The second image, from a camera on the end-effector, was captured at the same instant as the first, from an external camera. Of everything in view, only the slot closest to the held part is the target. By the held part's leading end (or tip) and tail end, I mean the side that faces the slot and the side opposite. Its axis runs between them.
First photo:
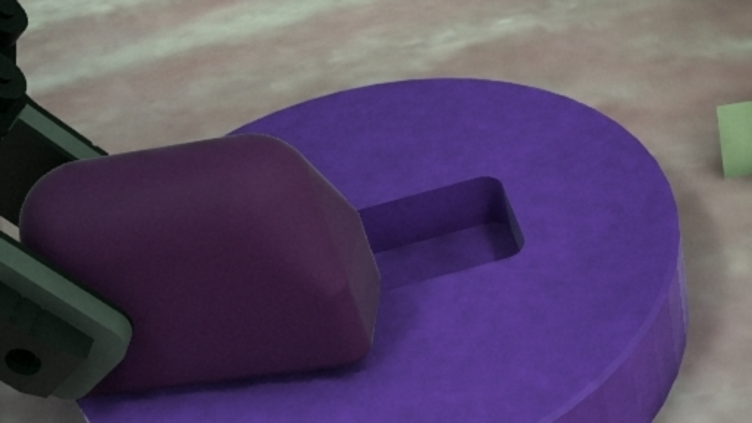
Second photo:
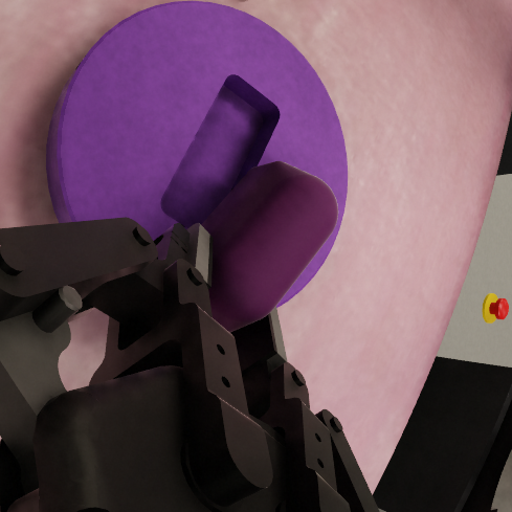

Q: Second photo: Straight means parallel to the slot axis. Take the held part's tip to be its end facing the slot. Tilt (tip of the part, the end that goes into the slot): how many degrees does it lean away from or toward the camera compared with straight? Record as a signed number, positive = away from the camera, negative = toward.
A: 3°

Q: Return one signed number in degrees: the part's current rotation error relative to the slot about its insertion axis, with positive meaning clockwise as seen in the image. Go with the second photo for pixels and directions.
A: 14

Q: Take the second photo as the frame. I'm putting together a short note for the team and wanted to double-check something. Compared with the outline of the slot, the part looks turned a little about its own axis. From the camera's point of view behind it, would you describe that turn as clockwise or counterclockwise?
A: Clockwise

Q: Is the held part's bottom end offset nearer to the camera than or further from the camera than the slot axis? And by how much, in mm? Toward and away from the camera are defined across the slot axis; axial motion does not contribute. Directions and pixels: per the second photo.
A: 7.0 mm nearer

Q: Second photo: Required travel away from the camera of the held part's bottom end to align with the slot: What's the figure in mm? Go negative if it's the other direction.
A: +7.0
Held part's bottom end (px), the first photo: (221, 336)
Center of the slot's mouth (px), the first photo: (361, 251)
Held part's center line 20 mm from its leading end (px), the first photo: (187, 258)
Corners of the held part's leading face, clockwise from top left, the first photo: (92, 310), (384, 269), (370, 364), (54, 404)
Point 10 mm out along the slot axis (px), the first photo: (350, 214)
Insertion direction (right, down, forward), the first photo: [0.22, 0.77, 0.60]
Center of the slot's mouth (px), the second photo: (225, 155)
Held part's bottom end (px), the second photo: (228, 246)
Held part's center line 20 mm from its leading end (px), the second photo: (255, 245)
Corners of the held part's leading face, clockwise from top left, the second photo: (255, 162), (298, 212), (199, 334), (147, 284)
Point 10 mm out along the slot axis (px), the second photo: (238, 150)
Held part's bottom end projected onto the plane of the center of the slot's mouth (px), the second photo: (225, 246)
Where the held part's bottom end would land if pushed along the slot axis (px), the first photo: (224, 343)

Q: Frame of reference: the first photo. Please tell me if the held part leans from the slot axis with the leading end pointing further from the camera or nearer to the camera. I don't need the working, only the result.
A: Nearer

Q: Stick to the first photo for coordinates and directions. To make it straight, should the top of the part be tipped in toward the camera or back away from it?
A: It should be tipped 2 degrees in toward the camera.

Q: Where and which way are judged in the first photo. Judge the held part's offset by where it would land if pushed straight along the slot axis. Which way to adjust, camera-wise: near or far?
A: Far.

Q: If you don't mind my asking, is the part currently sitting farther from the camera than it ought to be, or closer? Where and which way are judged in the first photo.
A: closer
